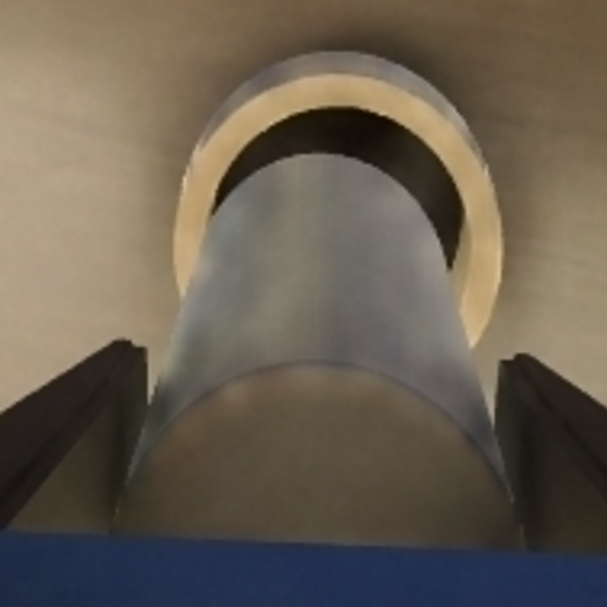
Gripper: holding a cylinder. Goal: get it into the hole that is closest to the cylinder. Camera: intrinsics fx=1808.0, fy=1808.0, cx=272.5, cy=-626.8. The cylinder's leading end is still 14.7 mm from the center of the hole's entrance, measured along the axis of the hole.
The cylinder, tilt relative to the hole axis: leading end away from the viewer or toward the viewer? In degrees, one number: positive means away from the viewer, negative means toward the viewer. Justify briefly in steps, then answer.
If it were straight, the cylinder would be seen about 17° from end-on
It's seen about 13° from end-on
Its tail end leans 17 - 13 = 4° toward the viewer, so its leading end points away from the viewer
Answer: 4
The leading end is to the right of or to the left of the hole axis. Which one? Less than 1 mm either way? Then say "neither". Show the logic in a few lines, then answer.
Leading end at [321, 288], hole at [337, 246]
Gap along the axis ≈ 14.7 mm
Pushed straight in, it lands at [321, 249]
Its miss has a component of 16.8 px to the left
Scale that way ≈ 8.12 px/mm
Offset = 16.8 / 8.12 = 2.1 mm
Answer: left
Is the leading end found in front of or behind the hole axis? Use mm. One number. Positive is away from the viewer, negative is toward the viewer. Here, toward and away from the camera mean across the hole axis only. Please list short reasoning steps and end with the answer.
Leading end at [321, 288], hole at [337, 246]
Gap along the axis ≈ 14.7 mm
Pushed straight in, it lands at [321, 249]
Its miss has a component of 3.0 px away from the viewer
Scale that way ≈ 8.67 px/mm
Offset = 3.0 / 8.67 = 0.3 mm
Answer: 0.3
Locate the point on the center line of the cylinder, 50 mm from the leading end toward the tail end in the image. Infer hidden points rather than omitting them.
[321, 426]
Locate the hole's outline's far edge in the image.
[340, 390]
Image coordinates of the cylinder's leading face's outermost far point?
[323, 430]
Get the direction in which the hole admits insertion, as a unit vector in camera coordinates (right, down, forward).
[0.03, 0.17, 0.99]
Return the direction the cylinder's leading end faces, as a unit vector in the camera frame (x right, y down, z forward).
[0.03, 0.25, 0.97]
